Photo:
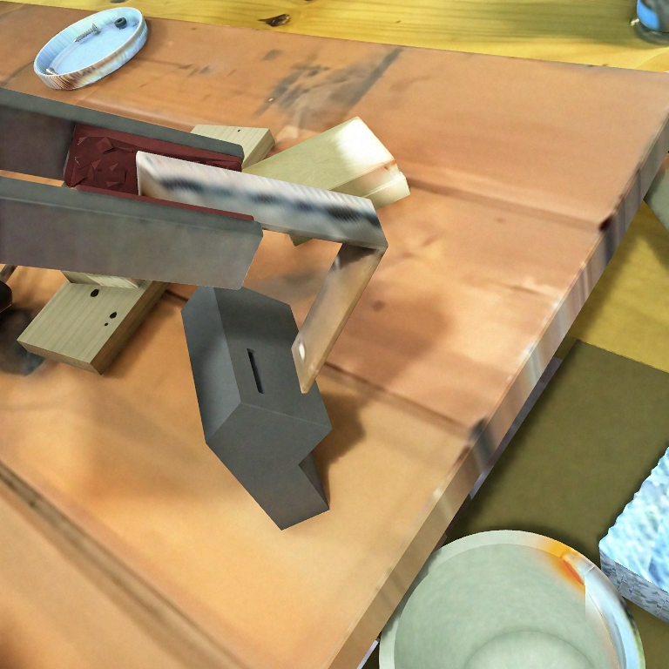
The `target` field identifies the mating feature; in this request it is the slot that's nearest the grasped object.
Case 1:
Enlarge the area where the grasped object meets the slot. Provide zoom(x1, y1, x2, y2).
zoom(120, 220, 410, 510)
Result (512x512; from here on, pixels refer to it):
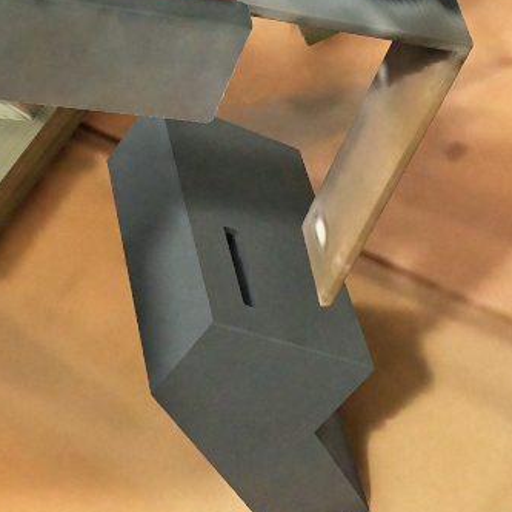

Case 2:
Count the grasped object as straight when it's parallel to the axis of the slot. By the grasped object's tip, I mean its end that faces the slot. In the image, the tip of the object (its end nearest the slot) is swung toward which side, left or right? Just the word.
right

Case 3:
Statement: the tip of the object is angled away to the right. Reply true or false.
true

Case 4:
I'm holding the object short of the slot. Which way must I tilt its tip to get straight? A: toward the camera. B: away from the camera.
A

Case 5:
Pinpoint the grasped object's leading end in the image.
x=315, y=265

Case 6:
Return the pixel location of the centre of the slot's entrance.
x=241, y=266

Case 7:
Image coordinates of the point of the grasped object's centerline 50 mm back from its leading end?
x=429, y=68

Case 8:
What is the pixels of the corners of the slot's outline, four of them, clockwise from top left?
x=222, y=225, x=239, y=231, x=261, y=309, x=244, y=304

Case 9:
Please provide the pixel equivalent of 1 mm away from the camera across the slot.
2.9

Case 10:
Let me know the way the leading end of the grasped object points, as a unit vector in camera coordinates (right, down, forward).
[-0.39, 0.65, 0.65]

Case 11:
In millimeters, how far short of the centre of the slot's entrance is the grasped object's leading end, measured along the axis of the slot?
10 mm

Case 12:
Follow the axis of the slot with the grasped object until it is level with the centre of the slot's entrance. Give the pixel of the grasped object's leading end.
x=285, y=299
